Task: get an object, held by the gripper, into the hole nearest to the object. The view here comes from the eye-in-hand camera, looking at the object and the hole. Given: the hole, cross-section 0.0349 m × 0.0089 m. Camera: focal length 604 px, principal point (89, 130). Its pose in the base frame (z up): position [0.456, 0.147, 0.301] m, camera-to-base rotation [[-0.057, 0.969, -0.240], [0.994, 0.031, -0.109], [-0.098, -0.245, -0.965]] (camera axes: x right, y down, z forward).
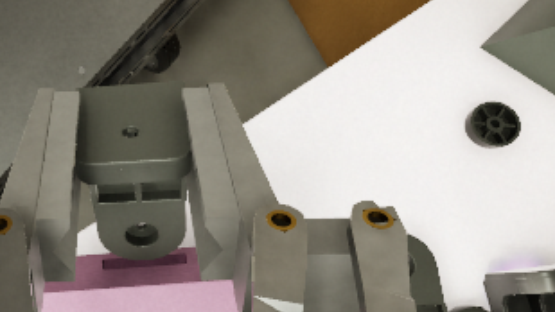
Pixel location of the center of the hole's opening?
(144, 261)

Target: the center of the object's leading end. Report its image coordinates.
(143, 254)

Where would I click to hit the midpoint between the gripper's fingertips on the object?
(131, 120)

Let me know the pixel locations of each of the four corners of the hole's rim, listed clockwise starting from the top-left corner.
(102, 259), (185, 253), (187, 263), (101, 270)

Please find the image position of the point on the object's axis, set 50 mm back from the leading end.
(136, 164)

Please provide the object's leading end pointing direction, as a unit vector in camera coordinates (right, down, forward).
[0.11, 0.77, 0.63]

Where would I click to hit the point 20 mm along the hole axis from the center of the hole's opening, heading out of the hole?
(140, 216)

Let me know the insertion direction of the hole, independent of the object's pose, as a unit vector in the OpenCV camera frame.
[0.11, 0.96, 0.27]

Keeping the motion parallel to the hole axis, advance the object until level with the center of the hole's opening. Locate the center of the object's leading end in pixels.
(144, 261)

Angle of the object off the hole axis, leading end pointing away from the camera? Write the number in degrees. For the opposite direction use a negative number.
23

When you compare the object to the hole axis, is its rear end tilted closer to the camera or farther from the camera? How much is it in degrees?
Closer, 23°

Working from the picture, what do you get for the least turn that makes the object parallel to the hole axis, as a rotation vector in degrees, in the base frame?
[3, -23, 0]

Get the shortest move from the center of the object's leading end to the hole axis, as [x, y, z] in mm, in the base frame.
[-0.1, -0.2, -0.2]

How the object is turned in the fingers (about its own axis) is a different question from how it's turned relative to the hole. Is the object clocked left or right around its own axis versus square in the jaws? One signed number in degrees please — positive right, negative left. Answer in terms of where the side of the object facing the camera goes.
0

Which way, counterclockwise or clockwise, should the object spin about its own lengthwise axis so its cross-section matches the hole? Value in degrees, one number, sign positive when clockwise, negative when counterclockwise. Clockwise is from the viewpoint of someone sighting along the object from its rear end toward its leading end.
-2
